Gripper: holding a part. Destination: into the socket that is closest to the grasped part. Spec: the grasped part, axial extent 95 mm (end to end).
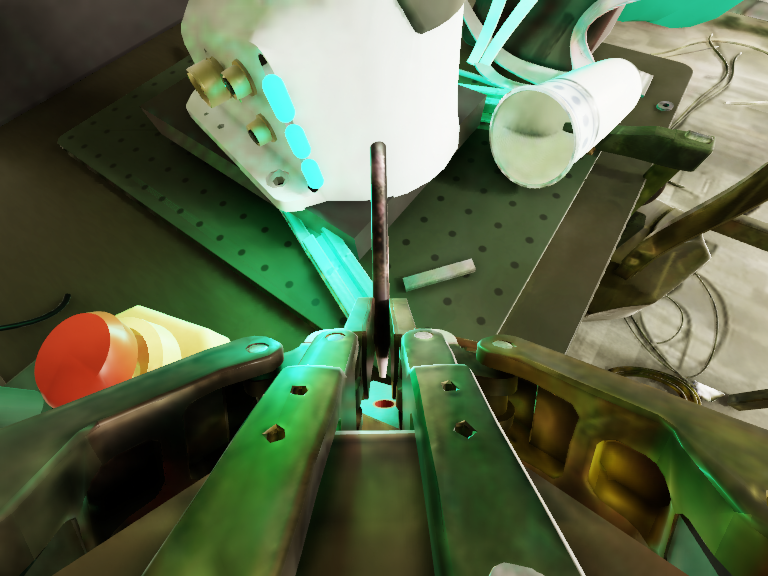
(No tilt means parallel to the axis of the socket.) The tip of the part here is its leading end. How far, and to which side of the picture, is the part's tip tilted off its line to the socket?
3° to the left
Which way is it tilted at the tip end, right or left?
left
